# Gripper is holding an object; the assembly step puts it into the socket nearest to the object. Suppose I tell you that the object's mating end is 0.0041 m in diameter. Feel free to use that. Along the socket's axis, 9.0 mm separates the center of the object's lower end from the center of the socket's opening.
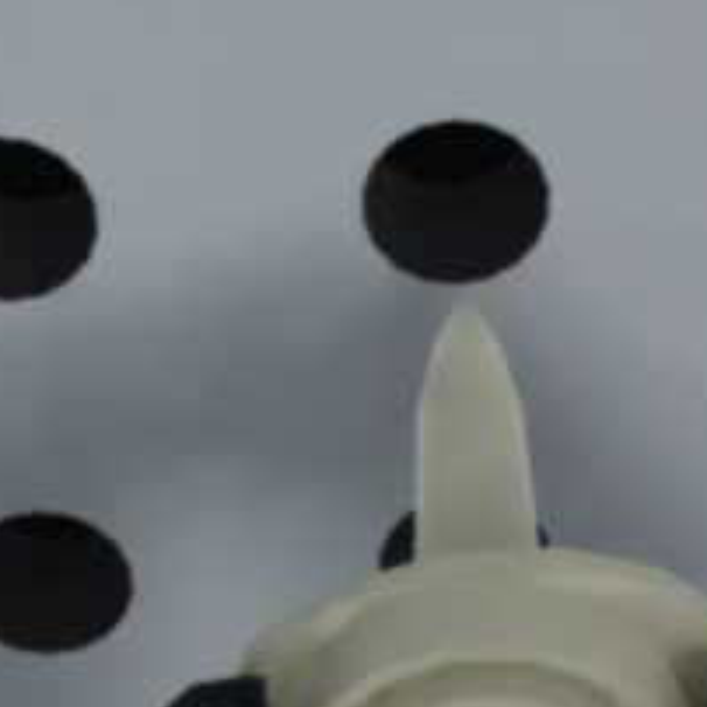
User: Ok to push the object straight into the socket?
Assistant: Yes. It's lined up and straight, so push it straight in.
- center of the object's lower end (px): (463, 293)
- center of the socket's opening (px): (455, 203)
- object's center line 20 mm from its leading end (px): (475, 532)
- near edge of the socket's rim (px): (449, 119)
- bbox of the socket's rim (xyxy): [362, 120, 549, 283]
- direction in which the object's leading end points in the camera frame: [-0.03, -0.51, 0.86]
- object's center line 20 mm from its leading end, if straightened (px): (480, 523)
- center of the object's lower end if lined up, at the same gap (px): (461, 290)
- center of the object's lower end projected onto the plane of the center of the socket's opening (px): (457, 207)
